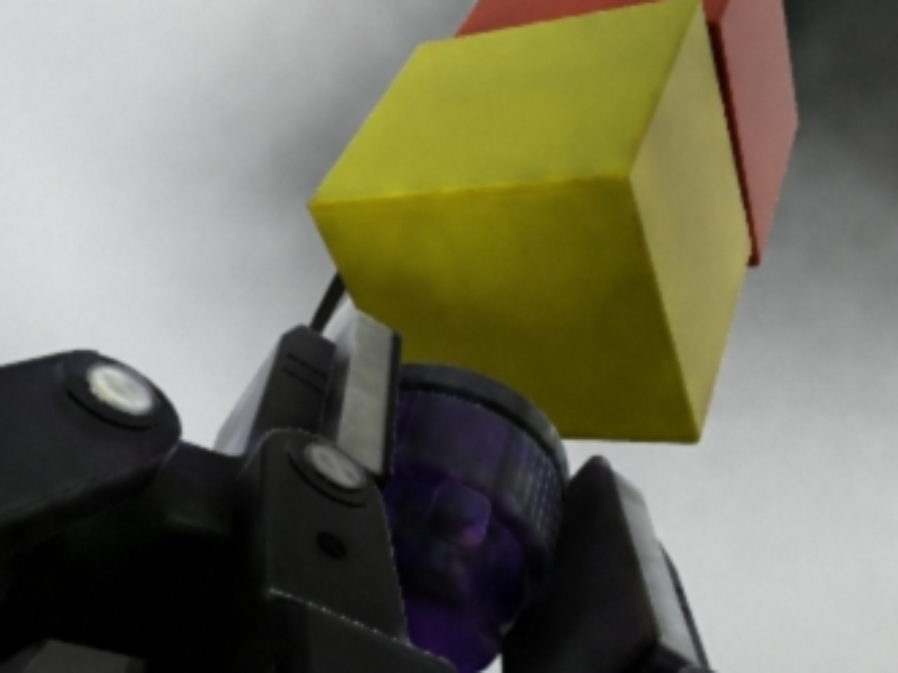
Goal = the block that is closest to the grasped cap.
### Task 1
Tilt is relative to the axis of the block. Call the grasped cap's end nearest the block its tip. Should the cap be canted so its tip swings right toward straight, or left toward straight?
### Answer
Right
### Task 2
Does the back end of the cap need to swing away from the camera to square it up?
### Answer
Yes
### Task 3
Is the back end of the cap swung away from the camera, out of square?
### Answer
No
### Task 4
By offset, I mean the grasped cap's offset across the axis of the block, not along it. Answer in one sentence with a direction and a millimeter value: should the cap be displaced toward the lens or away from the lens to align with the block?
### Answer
It should be displaced 6.2 mm away from the lens.
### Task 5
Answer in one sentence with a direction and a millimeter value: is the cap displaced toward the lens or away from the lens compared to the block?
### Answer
It is displaced 6.2 mm toward the lens.
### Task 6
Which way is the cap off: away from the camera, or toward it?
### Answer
toward
